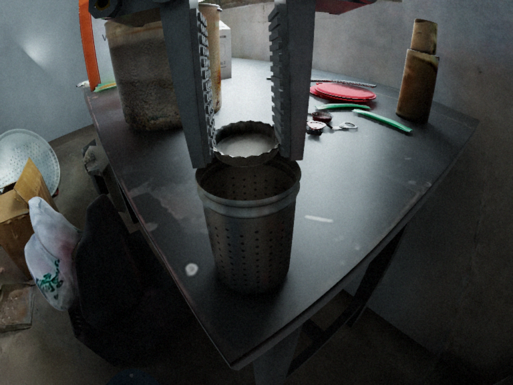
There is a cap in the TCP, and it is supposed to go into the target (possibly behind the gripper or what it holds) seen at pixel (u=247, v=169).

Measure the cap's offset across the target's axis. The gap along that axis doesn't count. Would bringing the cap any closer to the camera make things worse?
No

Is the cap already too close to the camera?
No

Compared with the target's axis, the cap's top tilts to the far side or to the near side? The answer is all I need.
Near side

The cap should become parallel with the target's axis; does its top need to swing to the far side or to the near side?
Far side
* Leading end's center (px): (246, 149)
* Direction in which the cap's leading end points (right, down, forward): [0.03, 0.75, 0.66]
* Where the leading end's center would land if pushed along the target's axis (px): (246, 152)
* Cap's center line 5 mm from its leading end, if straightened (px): (245, 138)
